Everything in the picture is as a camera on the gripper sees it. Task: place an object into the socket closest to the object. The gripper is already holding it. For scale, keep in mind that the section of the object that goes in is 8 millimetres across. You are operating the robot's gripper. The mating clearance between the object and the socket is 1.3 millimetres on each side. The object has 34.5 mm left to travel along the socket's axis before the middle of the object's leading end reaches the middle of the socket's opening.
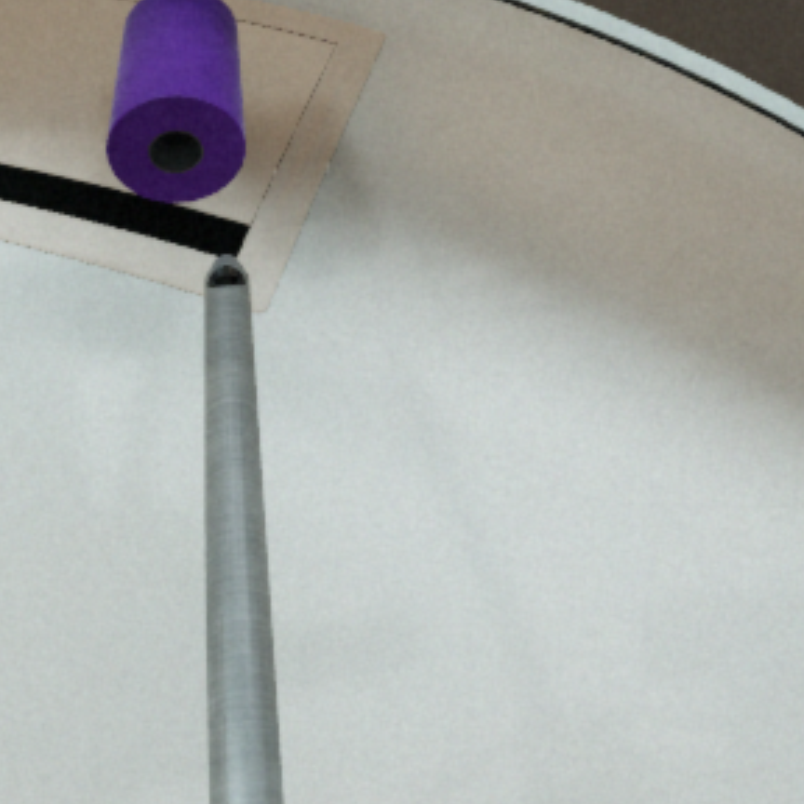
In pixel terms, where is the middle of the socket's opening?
(175, 152)

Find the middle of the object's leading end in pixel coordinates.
(226, 263)

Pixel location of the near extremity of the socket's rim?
(175, 132)

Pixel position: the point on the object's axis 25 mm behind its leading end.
(229, 346)

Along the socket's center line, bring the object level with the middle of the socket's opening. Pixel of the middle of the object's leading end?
(222, 155)

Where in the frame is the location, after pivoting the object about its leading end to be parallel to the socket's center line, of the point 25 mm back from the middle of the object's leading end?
(230, 366)

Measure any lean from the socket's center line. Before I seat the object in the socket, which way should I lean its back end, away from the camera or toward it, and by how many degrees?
Away from the camera, by 11 degrees.

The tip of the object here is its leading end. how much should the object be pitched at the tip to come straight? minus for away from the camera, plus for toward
+11°

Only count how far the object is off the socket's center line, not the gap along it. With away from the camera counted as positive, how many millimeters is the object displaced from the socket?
1.2 mm

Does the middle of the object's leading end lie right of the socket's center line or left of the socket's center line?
Right

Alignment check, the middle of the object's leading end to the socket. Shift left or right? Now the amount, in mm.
9.8 mm left
